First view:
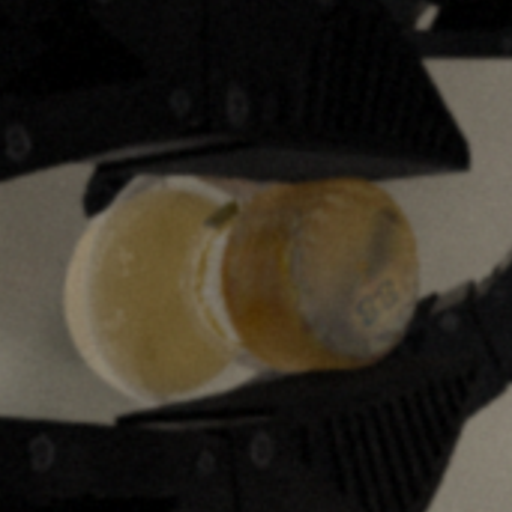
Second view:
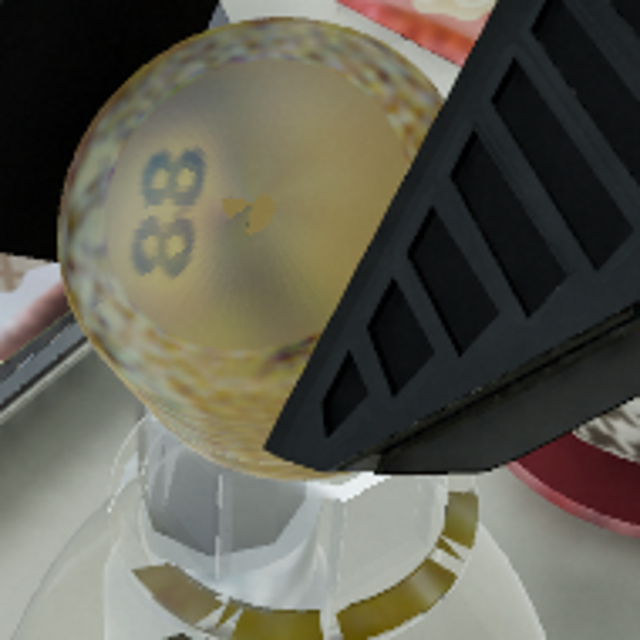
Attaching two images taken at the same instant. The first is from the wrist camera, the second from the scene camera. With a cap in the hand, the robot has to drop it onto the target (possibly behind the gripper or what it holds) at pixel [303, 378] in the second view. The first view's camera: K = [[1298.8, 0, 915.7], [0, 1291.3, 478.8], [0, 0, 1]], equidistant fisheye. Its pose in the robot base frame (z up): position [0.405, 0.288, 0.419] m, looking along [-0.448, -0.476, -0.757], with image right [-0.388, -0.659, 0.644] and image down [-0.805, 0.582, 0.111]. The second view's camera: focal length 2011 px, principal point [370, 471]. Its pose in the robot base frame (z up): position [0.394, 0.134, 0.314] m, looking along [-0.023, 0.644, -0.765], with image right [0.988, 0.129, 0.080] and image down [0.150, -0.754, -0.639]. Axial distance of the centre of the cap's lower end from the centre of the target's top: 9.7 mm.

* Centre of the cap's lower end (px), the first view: [291, 277]

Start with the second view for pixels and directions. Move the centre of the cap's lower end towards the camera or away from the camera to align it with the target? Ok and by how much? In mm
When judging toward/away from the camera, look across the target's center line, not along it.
Towards, 0.3 mm
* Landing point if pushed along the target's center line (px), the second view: [305, 375]

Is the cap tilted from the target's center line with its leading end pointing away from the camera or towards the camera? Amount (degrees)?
Away, 24°
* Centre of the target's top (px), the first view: [281, 279]
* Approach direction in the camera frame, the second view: [-0.08, 0.64, 0.76]
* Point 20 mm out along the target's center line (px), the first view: [307, 275]
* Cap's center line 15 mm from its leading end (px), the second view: [261, 212]

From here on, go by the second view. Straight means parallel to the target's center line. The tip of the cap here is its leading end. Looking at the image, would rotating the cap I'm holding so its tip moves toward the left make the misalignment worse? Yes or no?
No
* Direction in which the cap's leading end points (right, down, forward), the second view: [0.21, 0.28, 0.94]
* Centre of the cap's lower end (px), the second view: [312, 290]
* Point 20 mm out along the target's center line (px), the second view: [318, 192]
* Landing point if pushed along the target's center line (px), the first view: [279, 279]
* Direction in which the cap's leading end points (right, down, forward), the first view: [-0.93, -0.04, 0.36]
